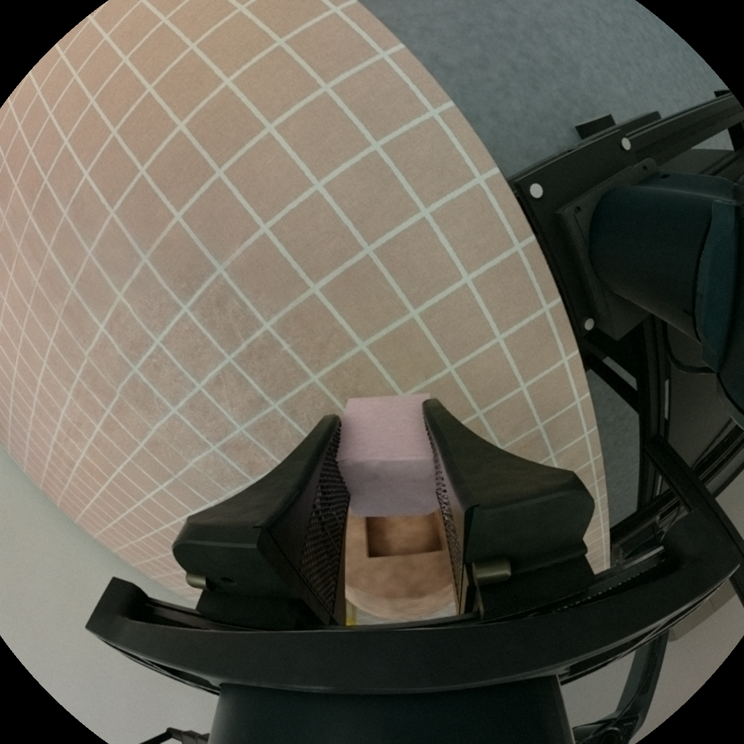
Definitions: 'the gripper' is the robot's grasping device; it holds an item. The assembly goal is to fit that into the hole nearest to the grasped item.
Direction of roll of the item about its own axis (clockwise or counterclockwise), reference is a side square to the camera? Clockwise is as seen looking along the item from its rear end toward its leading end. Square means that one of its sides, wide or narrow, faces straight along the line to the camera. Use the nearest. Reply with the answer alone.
clockwise
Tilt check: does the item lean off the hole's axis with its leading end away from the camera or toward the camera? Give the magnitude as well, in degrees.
toward, 1°
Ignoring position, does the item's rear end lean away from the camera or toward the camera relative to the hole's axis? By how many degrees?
away, 1°
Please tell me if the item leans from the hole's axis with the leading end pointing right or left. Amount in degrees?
right, 6°
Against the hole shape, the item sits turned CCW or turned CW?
CW
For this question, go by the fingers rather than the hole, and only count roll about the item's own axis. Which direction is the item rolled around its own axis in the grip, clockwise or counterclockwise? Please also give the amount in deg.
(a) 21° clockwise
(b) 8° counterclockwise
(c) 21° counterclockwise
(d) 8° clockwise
d
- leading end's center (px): [398, 482]
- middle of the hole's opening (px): [401, 521]
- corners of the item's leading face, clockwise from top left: [364, 455], [440, 451], [441, 515], [349, 517]
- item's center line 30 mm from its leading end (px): [386, 427]
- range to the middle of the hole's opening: 15.7 cm
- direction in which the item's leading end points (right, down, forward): [0.20, 0.87, 0.45]
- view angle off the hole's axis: 34°
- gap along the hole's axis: 29.4 mm
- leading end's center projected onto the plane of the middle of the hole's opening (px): [401, 521]
